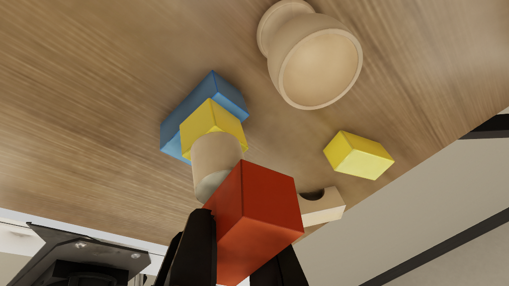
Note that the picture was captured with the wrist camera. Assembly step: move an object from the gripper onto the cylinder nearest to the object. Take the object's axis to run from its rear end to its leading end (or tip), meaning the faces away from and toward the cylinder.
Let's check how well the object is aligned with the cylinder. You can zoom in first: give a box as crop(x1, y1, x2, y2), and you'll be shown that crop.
crop(170, 136, 320, 286)
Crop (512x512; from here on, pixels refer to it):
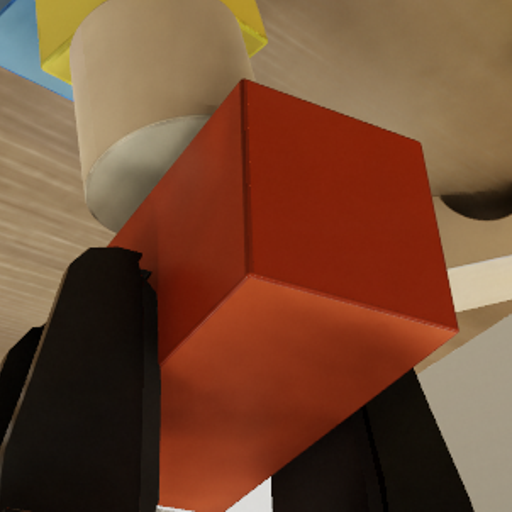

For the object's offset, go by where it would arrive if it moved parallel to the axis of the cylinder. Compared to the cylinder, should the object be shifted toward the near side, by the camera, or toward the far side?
Toward the near side, 5 mm.

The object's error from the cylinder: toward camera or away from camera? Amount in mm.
Away from camera, 5 mm.

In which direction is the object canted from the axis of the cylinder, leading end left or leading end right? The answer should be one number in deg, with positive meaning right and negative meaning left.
10

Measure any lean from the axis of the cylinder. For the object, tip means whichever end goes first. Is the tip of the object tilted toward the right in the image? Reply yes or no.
yes

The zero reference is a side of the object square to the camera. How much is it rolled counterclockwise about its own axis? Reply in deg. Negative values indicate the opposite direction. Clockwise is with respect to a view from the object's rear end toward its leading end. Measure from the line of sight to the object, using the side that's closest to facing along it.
-29
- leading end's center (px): [227, 229]
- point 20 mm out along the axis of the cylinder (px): [206, 298]
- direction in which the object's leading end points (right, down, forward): [-0.07, -0.68, 0.73]
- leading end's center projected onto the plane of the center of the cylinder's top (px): [220, 196]
